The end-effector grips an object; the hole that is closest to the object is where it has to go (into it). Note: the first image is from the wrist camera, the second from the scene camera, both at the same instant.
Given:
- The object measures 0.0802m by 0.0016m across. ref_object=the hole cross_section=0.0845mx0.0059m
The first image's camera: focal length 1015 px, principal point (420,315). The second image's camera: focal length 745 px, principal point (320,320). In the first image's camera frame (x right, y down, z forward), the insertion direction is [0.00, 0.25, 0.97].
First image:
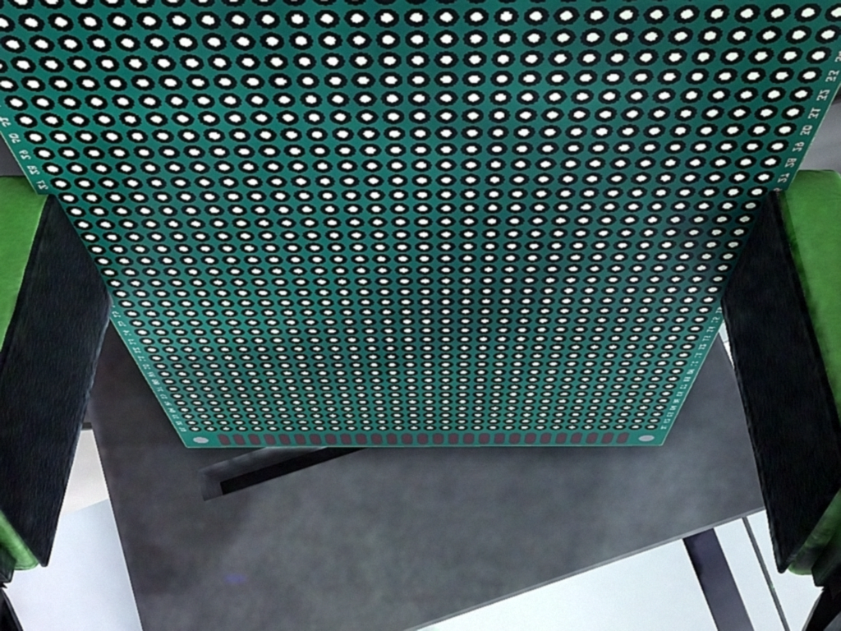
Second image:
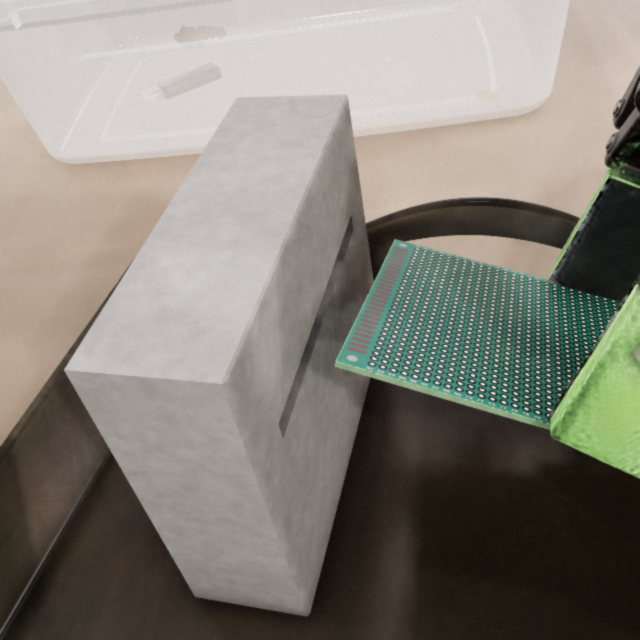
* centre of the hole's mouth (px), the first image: (421,413)
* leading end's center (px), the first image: (423,442)
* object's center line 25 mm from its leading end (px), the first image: (419,377)
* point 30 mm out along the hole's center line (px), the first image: (421,382)
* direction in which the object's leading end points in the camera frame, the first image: [0.02, 0.49, 0.87]
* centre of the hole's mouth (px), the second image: (321,312)
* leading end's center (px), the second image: (369,292)
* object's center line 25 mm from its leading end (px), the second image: (459,317)
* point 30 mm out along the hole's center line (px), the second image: (427,318)
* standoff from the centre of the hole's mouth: 14.3 mm
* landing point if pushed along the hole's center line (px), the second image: (319,289)
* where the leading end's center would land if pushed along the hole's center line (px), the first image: (422,452)

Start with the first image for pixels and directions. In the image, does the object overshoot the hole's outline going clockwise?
Yes.

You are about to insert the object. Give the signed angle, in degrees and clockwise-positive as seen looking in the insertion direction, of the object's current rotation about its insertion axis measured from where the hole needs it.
+18°

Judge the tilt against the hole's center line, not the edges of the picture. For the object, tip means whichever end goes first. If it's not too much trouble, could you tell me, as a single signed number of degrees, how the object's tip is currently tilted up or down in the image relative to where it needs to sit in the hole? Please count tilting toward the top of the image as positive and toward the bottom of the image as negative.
-15°

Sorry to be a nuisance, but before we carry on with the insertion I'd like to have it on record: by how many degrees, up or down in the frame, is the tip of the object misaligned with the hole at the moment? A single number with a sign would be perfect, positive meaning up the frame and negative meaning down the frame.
-15°

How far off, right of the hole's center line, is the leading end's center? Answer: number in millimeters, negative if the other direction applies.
0.3

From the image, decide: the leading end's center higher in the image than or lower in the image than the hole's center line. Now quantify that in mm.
7.3 mm lower

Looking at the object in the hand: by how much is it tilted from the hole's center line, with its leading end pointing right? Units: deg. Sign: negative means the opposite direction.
1

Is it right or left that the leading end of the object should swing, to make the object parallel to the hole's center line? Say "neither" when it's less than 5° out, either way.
neither
